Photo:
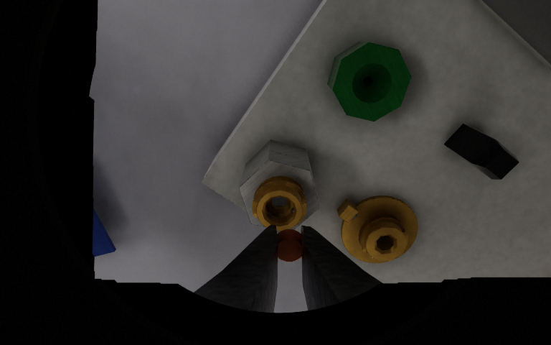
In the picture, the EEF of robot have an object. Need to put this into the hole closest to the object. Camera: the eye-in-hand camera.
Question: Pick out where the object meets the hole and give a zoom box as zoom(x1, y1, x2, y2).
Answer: zoom(240, 160, 340, 260)
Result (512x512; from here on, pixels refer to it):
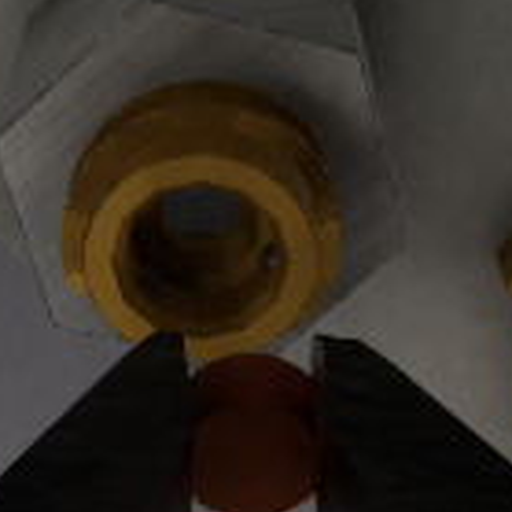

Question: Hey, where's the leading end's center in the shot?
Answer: (249,412)

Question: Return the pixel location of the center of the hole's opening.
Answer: (200,261)

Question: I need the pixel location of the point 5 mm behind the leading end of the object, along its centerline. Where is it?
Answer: (251,447)

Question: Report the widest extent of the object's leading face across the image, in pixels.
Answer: 155

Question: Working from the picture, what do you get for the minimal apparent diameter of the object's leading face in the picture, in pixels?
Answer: 134

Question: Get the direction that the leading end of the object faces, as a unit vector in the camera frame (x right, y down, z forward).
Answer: [0.01, -0.35, 0.94]

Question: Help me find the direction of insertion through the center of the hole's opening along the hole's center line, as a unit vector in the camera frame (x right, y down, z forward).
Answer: [0.02, -0.37, 0.93]

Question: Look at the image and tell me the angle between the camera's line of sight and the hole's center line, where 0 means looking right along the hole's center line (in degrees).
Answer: 28.0

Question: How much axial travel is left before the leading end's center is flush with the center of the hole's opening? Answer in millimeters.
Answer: 14 mm

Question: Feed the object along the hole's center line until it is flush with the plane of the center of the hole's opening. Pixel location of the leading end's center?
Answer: (246,318)

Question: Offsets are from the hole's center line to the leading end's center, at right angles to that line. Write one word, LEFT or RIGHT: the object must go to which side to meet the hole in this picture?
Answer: LEFT

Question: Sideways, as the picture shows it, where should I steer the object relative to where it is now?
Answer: Further left

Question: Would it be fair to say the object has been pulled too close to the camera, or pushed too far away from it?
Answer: pushed

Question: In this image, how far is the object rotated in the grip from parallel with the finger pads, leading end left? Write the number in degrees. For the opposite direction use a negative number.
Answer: 0.0
